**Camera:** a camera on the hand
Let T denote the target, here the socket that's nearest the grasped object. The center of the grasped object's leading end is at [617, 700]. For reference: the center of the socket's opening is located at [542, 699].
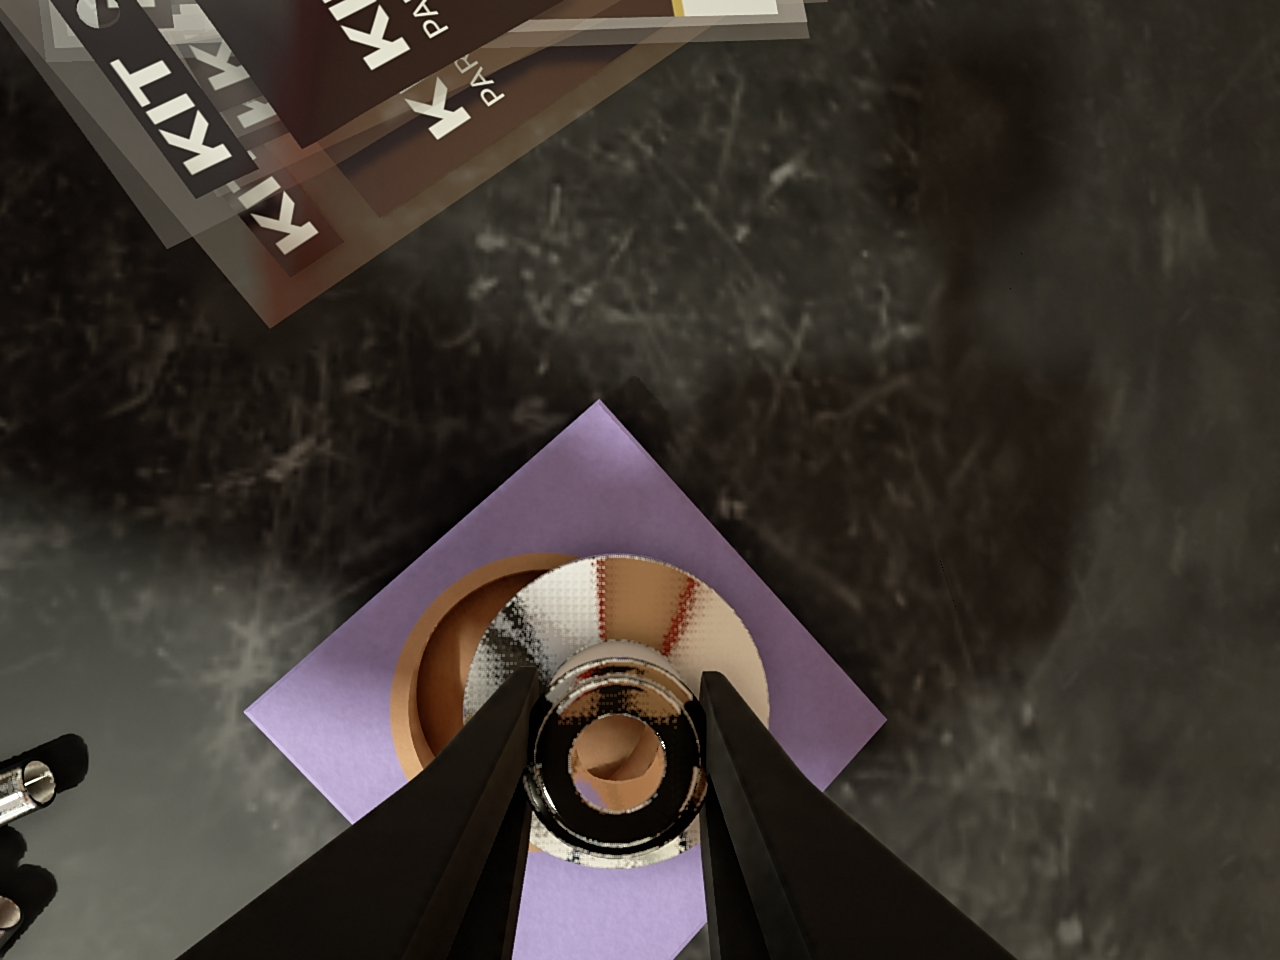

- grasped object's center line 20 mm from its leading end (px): [616, 724]
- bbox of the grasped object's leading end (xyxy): [470, 554, 761, 852]
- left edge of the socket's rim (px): [408, 704]
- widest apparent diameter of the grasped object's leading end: 300 px
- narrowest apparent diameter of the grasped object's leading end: 291 px
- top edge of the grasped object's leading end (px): [617, 553]
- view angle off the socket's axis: 11°
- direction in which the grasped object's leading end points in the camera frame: [-0.03, 0.10, 0.99]
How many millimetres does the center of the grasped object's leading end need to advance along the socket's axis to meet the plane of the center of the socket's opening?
Can't tell exactly from nearly end-on: probably 12 to 31 mm. A look from the side would help.
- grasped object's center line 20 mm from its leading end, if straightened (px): [636, 724]
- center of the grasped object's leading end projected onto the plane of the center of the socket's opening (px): [599, 678]
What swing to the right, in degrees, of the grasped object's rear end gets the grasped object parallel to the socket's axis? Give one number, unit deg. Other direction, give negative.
9
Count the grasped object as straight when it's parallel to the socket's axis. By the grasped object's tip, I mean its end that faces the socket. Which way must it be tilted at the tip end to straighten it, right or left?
left
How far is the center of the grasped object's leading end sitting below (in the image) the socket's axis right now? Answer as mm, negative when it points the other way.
-4.0
